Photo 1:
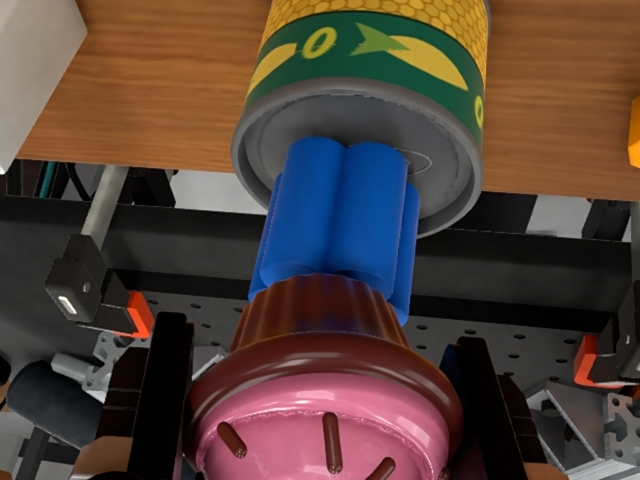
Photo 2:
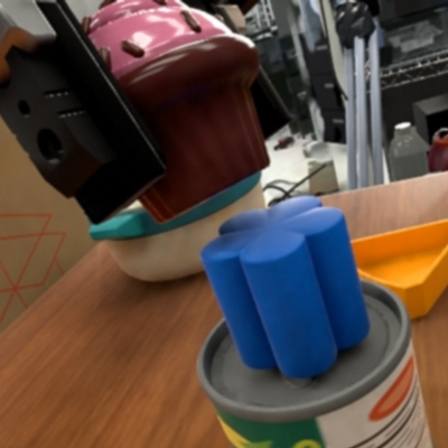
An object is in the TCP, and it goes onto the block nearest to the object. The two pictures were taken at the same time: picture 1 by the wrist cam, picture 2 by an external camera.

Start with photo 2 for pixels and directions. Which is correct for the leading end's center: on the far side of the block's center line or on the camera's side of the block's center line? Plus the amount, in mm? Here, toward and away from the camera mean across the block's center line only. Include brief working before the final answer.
Photo 2: leading end at x=215, y=195, block at x=270, y=226
Photo 1: leading end at x=317, y=326, block at x=326, y=305
Let g be the gap along the axis, d the offset away from photo 2's camera, and s the offset to the right in photo 2
s ≈ -10.7 mm
In photo 2 it looks 11.9 mm out along the axis: 0.93 g + 0.37 d + 0.02 s = 11.9
In photo 1 it looks -1.1 mm across the axis (right is positive): 0.86 d + 0.51 s = -1.1
Solving: g = 11.0 mm, d = 5.1 mm
So: far side, 5.1 mm

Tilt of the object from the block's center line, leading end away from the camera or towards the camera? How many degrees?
towards, 16°

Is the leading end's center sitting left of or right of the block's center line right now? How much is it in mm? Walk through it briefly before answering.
Leading end at x=215, y=195, block at x=270, y=226
Gap along the axis ≈ 11.0 mm
Pushed straight on, it lands at x=229, y=232
Its miss has a component of 40.4 px left
Scale that way ≈ 3.79 px/mm
Offset = 40.4 / 3.79 = 10.7 mm
So: left, 10.7 mm

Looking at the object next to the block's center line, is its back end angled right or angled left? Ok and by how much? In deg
left, 9°
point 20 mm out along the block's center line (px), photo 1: x=313, y=386
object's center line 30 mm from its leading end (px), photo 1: x=322, y=453
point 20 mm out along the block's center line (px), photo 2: x=246, y=152
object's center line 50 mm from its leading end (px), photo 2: x=114, y=9
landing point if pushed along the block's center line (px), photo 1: x=325, y=280
